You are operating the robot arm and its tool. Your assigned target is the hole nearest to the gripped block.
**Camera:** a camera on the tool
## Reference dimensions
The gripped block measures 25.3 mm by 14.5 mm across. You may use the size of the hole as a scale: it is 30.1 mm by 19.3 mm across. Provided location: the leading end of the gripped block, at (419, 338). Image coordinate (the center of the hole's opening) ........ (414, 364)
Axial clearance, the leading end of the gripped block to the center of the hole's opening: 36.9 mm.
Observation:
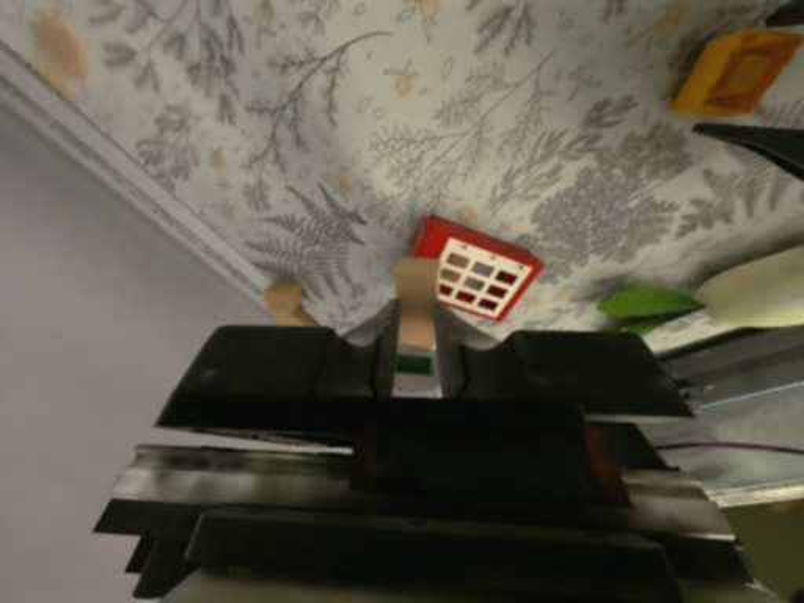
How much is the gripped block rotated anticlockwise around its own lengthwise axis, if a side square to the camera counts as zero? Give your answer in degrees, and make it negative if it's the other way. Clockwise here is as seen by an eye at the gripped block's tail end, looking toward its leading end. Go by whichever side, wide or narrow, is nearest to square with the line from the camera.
-11

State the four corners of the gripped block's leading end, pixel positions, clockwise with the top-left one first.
(405, 329), (436, 333), (433, 348), (401, 343)

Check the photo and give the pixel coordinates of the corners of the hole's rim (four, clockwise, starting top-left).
(398, 355), (429, 358), (431, 375), (397, 371)

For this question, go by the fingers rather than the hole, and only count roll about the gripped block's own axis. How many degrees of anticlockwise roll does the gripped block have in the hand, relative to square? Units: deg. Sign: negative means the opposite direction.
-10

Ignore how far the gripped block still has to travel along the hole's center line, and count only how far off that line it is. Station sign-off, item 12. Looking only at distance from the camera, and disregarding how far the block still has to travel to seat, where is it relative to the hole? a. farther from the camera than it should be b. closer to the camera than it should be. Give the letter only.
b

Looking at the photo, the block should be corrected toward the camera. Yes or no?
No

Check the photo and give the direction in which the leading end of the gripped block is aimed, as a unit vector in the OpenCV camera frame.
[0.07, 0.67, 0.74]

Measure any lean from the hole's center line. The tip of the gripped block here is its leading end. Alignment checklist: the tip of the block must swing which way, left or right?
left

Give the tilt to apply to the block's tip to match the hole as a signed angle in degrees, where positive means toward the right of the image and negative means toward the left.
-7°

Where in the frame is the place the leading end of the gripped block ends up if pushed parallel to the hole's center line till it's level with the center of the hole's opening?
(413, 368)

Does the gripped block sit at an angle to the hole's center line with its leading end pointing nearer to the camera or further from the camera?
further

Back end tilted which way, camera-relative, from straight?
Toward the camera.

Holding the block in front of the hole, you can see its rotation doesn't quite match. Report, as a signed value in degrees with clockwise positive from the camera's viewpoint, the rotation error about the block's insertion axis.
+10 degrees

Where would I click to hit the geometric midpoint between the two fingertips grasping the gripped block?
(417, 294)

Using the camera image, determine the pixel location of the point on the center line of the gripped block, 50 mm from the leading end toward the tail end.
(418, 295)
